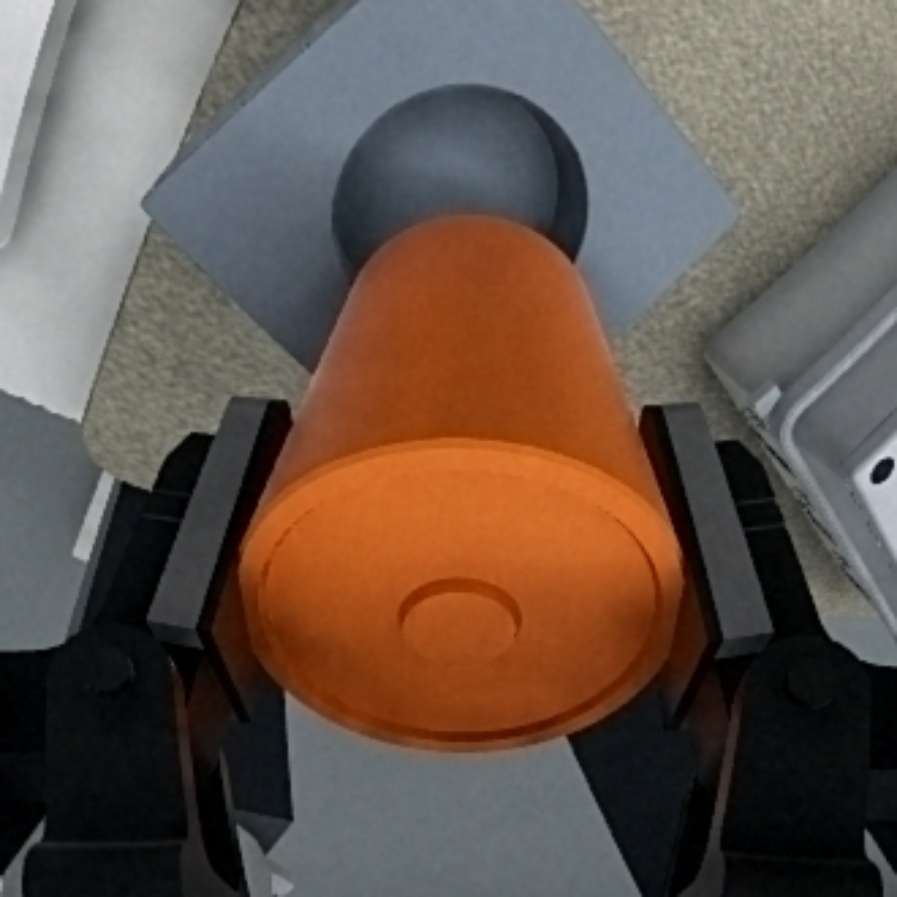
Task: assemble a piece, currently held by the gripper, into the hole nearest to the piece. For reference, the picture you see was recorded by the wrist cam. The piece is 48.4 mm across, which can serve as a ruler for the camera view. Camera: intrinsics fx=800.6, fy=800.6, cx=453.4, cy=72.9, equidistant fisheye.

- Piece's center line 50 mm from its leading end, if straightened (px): (548, 465)

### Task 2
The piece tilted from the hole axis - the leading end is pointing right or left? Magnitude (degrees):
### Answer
Right, 13°

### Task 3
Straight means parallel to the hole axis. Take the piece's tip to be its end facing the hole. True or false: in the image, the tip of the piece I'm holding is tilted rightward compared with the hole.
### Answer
True
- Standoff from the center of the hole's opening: 10 mm
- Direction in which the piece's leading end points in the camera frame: [0.03, -0.09, 1.00]
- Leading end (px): (469, 332)
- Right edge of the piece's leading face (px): (593, 331)

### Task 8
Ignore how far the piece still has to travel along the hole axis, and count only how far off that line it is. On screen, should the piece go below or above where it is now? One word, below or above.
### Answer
above

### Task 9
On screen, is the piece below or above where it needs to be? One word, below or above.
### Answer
below
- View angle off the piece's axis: 24°
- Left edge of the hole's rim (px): (331, 221)
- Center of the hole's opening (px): (464, 215)
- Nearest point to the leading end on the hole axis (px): (476, 228)
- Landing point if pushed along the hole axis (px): (458, 314)
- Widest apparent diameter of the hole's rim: 261 px
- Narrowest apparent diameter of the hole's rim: 245 px
